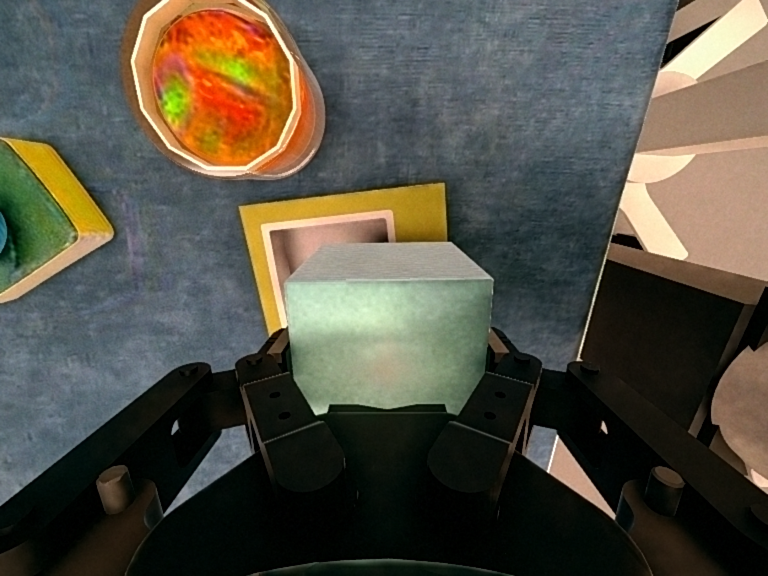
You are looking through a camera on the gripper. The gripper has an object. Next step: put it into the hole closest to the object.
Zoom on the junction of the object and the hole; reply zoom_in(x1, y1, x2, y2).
zoom_in(150, 90, 560, 500)
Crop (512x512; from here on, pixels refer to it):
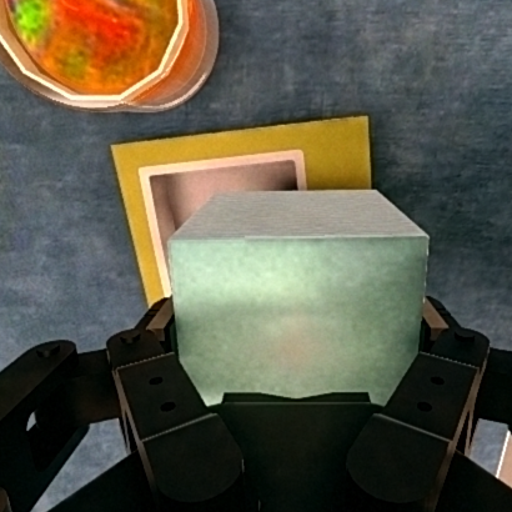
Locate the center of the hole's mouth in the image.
[231, 240]
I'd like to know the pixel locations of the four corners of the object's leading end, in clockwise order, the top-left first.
[212, 191], [377, 189], [370, 337], [223, 339]
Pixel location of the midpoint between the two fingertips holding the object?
[296, 306]
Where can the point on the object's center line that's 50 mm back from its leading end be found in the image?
[295, 319]
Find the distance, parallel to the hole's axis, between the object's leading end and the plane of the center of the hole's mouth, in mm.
25.6 mm
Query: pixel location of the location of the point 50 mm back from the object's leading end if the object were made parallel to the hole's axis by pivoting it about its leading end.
[296, 319]
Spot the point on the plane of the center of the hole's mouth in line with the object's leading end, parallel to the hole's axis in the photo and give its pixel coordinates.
[295, 251]
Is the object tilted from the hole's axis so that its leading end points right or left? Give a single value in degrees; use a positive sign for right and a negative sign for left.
0
